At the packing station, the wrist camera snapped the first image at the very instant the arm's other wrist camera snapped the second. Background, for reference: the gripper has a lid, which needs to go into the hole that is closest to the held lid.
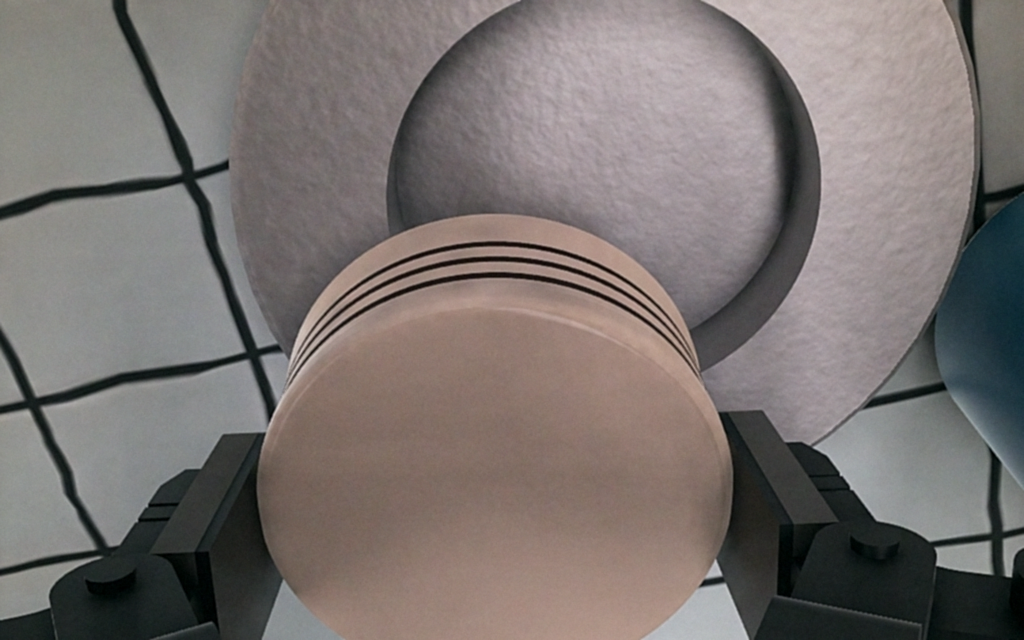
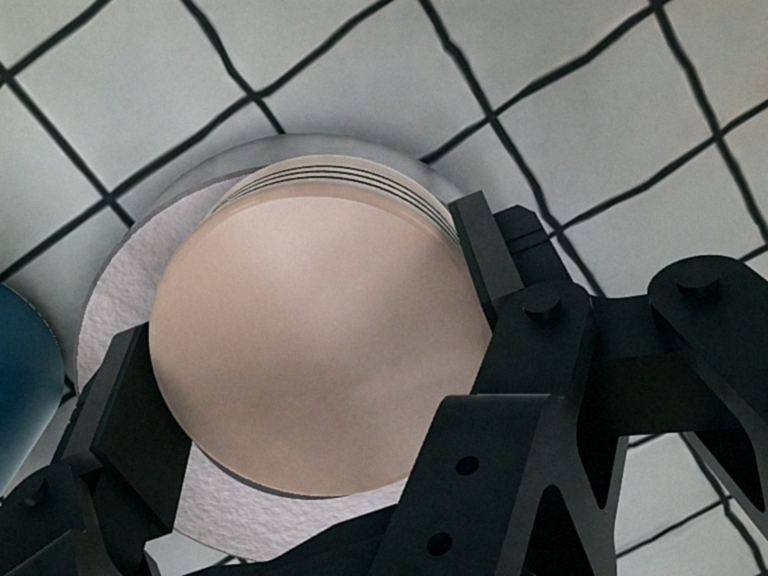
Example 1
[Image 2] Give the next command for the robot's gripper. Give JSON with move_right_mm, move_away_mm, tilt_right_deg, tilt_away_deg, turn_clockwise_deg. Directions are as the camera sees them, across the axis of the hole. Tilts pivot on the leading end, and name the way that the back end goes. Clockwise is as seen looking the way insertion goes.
{"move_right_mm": -2.9, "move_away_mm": 31.8, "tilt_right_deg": 3, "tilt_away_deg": 3, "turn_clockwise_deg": 0}
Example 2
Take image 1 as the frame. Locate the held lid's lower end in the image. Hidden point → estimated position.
[494, 403]
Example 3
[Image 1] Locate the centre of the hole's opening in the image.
[603, 207]
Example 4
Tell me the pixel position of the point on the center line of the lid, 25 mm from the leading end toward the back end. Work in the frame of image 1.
[496, 505]
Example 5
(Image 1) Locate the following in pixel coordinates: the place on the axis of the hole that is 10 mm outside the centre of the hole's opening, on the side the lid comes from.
[608, 229]
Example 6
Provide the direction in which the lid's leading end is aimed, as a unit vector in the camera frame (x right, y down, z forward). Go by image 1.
[-0.02, -0.47, 0.88]
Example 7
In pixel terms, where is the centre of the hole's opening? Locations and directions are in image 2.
[311, 391]
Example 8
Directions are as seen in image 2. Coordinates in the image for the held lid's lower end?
[331, 300]
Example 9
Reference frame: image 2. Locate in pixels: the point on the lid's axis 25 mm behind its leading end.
[321, 350]
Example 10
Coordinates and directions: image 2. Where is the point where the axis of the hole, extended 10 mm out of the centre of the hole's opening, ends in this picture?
[309, 414]
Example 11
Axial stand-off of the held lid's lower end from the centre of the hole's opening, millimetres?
13.8 mm
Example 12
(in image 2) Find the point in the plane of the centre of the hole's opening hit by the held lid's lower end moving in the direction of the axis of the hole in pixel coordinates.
[332, 275]
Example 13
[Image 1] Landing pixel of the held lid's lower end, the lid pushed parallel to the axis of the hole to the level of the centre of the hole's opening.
[495, 363]
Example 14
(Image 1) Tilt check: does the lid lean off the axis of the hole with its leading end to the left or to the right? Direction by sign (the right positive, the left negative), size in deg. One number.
-1.1
